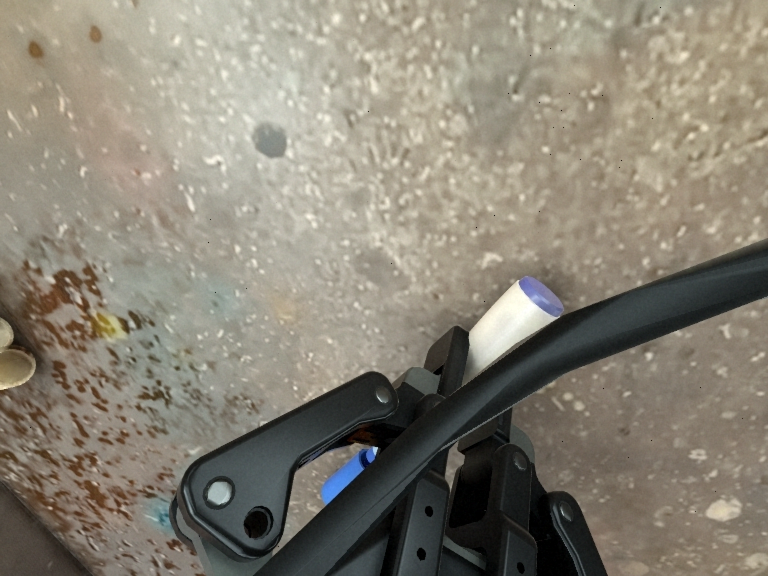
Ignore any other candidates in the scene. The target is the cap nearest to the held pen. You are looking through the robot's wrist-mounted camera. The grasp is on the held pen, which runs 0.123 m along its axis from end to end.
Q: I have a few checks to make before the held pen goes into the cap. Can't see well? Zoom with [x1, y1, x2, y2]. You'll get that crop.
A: [320, 430, 420, 530]
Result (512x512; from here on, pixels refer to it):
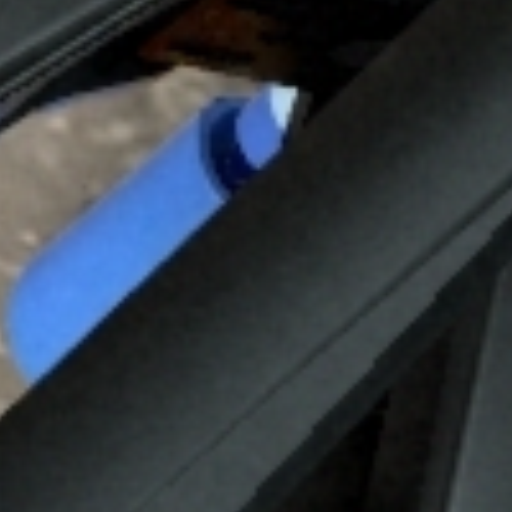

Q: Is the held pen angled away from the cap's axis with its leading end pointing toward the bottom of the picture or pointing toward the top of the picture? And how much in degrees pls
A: 0°

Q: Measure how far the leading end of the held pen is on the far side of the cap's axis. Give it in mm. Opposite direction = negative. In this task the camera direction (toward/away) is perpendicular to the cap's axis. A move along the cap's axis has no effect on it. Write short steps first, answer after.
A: Leading end at (232, 176), cap at (255, 160)
Gap along the axis ≈ 3.5 mm
Pushed straight in, it lands at (212, 195)
Its miss has a component of 55.1 px nearer to the camera
Scale that way ≈ 7.29 px/mm
Offset = 55.1 / 7.29 = 7.6 mm
=> -7.6
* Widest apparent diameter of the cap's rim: 117 px
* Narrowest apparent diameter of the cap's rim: 79 px
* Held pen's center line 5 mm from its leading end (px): (258, 150)
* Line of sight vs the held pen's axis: 43°
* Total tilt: 3°
